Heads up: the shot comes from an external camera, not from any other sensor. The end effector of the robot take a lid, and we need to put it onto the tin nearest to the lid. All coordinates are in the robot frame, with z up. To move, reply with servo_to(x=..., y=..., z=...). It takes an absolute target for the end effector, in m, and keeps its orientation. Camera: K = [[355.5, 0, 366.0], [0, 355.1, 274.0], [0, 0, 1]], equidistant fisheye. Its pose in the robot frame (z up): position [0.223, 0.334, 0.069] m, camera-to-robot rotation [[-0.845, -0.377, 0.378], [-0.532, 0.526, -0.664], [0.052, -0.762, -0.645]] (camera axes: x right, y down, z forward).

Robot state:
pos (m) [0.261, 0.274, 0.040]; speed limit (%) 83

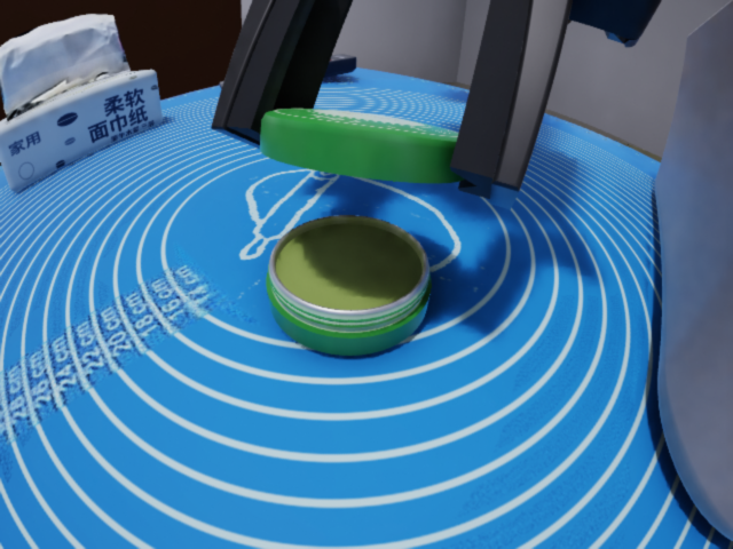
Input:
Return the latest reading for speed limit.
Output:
83%
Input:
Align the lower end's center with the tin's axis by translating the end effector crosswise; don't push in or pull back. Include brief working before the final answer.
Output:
Now at [0.261, 0.274, 0.040]
Move by [0.000, 0.005, 0.000]
x: 0.261 + 0.000 = 0.261
y: 0.274 + 0.005 = 0.279
z: 0.040 + 0.000 = 0.040
=> servo_to(x=0.261, y=0.279, z=0.040)
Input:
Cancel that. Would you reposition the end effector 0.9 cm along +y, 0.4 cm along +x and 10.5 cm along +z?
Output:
servo_to(x=0.265, y=0.283, z=0.145)
